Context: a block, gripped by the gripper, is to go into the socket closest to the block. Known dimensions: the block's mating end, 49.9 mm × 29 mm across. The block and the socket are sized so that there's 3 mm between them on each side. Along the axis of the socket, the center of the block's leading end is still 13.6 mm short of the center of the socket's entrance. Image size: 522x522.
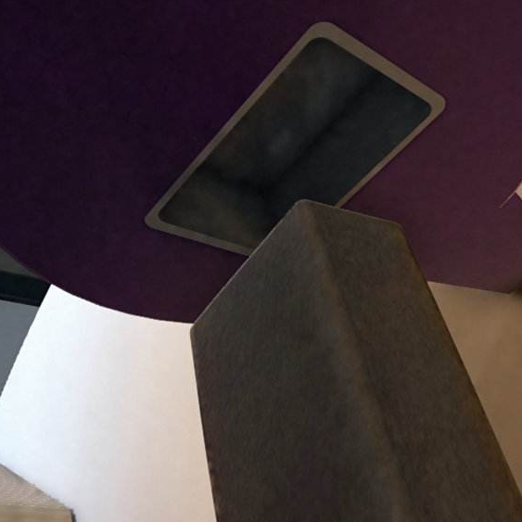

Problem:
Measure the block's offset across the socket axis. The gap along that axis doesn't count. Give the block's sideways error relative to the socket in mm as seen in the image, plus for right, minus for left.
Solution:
-7 mm
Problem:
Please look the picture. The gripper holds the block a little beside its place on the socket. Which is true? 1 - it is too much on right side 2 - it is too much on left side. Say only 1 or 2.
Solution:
2
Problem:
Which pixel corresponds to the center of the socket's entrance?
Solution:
(293, 164)
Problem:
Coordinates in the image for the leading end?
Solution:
(289, 274)
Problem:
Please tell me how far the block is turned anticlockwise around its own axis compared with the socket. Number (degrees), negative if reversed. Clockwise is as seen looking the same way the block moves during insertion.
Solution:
6.3
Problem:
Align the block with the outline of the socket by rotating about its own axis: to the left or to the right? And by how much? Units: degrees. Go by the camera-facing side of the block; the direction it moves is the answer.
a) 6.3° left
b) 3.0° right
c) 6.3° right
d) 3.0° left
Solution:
c
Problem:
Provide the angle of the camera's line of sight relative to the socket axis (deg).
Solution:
45.6
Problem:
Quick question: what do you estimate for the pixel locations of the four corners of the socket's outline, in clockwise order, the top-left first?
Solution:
(314, 27), (436, 108), (279, 258), (153, 218)
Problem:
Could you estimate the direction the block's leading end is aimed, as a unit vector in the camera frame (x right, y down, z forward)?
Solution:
[-0.29, -0.76, 0.58]
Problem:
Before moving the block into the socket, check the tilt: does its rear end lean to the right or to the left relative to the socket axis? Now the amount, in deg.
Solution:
1.4° right
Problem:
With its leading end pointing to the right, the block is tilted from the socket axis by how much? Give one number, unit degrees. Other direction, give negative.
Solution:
-1.4
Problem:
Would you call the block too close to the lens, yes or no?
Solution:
No
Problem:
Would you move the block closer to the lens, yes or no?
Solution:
Yes
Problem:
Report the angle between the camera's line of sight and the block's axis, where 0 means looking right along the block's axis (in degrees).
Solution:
55.4
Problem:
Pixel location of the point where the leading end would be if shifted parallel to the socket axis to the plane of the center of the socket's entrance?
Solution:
(278, 229)
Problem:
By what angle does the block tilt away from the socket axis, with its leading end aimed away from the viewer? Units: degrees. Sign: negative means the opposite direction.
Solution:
-0.1
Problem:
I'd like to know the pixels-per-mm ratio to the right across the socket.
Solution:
4.7
